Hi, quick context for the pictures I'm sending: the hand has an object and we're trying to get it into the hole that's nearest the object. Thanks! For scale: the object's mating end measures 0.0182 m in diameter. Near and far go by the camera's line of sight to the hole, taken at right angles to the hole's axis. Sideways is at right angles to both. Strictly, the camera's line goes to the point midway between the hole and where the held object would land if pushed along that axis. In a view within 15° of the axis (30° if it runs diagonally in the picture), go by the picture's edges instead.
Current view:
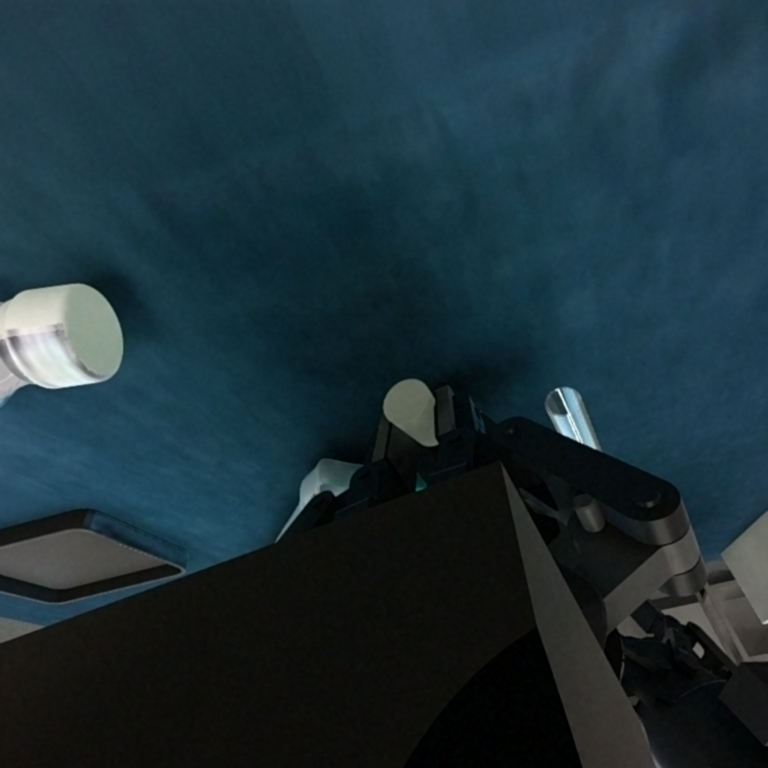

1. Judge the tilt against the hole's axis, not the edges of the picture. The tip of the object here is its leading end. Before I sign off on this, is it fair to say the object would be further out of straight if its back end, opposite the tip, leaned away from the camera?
No
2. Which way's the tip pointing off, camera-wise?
Away from the camera.
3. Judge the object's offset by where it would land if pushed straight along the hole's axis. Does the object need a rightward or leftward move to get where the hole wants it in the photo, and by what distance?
Rightward, 0.8 mm
